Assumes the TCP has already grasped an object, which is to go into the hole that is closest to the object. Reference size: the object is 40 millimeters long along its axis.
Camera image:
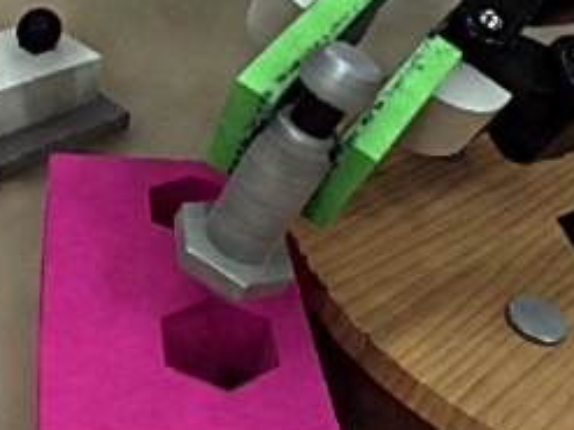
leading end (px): [225, 260]
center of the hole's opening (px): [219, 341]
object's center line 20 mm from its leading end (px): [283, 166]
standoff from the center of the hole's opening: 16.4 mm
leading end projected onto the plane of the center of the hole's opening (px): [210, 333]

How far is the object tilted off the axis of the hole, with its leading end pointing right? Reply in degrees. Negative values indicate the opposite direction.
-16

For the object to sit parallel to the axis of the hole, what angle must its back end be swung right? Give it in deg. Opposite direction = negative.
-16

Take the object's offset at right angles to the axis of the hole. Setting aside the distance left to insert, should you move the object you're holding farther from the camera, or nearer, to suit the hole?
Nearer

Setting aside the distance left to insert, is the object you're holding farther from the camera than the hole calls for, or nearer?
Farther

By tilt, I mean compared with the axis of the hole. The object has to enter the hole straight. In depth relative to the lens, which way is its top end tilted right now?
Away from the lens

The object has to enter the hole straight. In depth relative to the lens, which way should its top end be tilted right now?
Toward the lens
